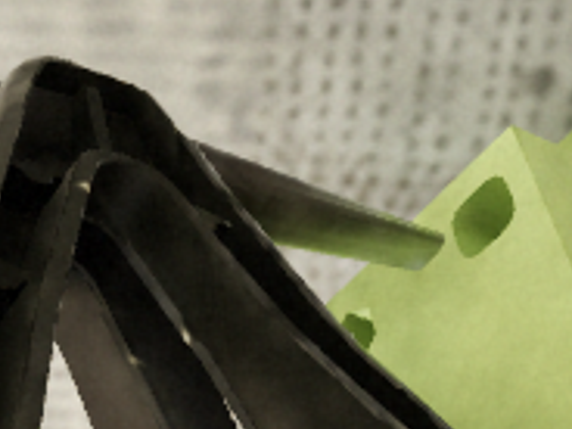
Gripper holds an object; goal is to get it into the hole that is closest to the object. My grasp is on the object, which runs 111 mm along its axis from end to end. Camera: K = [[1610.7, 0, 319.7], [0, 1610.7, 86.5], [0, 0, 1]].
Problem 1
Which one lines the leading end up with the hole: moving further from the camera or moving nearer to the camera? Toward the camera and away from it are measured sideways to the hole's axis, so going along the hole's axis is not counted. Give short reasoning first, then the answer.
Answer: Leading end at (429, 252), hole at (482, 216)
Gap along the axis ≈ 2.5 mm
Pushed straight in, it lands at (446, 259)
Its miss has a component of 18.1 px further from the camera
Scale that way ≈ 6.29 px/mm
Offset = 18.1 / 6.29 = 2.9 mm
=> nearer
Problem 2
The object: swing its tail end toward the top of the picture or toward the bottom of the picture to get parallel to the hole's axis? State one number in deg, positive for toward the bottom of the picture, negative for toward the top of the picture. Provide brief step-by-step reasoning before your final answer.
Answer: Leading end at (429, 252)
20 mm back along its center line: (275, 208)
If it were straight, that would be at (281, 194)
The difference has a component of 15.6 px toward the bottom of the picture
At about 10.31 px/mm, that's 15.6 / 10.31 = 1.5 mm
Its tail end leans asin(1.5 / 20) = 4° that way, so its leading end points toward the top of the picture
=> -4
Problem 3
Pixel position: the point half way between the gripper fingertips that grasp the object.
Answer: (52, 123)
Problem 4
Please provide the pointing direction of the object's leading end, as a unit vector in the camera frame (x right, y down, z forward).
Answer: [0.79, 0.27, 0.55]
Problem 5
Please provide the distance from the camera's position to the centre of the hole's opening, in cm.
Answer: 16.8 cm
